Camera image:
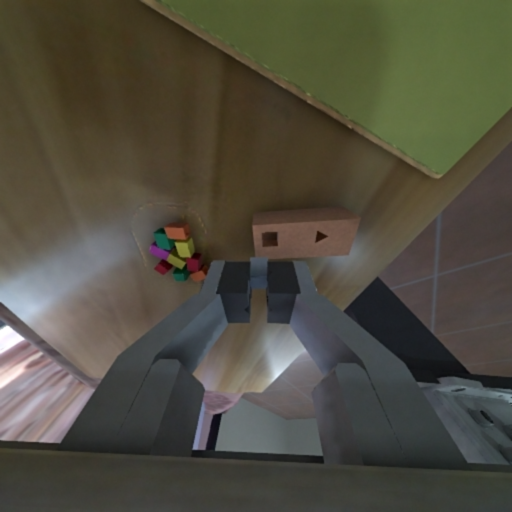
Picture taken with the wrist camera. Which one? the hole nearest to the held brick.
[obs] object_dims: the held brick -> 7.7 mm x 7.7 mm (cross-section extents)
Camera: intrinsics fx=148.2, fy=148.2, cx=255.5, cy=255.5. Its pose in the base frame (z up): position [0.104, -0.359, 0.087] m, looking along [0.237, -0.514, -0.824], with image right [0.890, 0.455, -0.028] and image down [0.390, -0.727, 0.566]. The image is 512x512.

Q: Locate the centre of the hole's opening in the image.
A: [269, 239]
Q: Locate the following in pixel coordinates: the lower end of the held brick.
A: [259, 263]
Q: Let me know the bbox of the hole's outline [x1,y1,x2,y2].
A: [261, 231, 278, 246]
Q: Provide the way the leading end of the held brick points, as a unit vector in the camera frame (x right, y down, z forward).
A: [0.03, -0.63, 0.77]
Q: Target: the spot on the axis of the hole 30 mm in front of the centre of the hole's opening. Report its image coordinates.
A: [274, 280]
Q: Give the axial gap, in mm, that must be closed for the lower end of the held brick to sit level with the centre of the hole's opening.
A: 14.8 mm
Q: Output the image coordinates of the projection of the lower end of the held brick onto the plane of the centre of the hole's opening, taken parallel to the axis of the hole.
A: [259, 246]
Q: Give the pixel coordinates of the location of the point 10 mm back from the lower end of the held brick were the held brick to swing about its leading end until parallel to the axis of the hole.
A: [258, 279]
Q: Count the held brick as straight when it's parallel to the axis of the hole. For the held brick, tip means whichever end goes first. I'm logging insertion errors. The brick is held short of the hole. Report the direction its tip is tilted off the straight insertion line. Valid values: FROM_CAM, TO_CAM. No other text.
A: TO_CAM
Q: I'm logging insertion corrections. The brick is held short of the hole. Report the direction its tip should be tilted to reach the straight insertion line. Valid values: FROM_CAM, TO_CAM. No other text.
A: FROM_CAM
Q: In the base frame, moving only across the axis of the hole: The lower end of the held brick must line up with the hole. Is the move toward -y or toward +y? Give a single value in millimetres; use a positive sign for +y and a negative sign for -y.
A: 6.4
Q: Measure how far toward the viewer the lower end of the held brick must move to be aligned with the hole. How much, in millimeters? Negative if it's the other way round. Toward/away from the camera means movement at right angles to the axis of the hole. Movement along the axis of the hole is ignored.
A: 4.1
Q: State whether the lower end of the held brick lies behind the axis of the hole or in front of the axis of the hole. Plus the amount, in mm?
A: 4.1 mm behind
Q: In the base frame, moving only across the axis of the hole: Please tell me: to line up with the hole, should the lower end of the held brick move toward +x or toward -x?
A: +x
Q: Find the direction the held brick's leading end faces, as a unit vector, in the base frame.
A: [-0.04, 0.07, -1.00]
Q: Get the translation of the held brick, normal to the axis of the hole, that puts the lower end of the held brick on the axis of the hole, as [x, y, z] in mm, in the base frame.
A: [2.7, 6.4, 0.0]
